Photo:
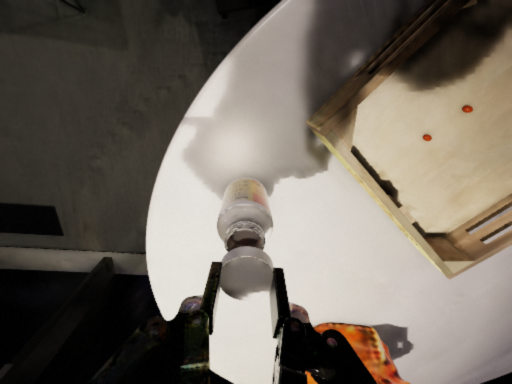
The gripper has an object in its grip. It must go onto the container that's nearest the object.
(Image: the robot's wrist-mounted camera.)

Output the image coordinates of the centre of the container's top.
x=244, y=245

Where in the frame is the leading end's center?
x=246, y=268

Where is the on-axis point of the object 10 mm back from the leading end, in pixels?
x=246, y=278

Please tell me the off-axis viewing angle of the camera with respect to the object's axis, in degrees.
41

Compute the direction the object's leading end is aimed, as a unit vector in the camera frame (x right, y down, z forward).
[-0.02, -0.36, 0.93]

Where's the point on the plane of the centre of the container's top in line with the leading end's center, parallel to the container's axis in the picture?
x=246, y=242

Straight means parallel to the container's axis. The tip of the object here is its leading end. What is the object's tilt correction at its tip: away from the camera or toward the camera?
The tip needs 5° toward the camera.

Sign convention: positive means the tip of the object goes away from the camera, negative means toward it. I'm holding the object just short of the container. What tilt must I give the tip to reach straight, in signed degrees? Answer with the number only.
-5

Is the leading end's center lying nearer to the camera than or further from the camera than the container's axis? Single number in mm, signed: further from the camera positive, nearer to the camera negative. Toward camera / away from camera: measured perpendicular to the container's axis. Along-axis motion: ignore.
-4
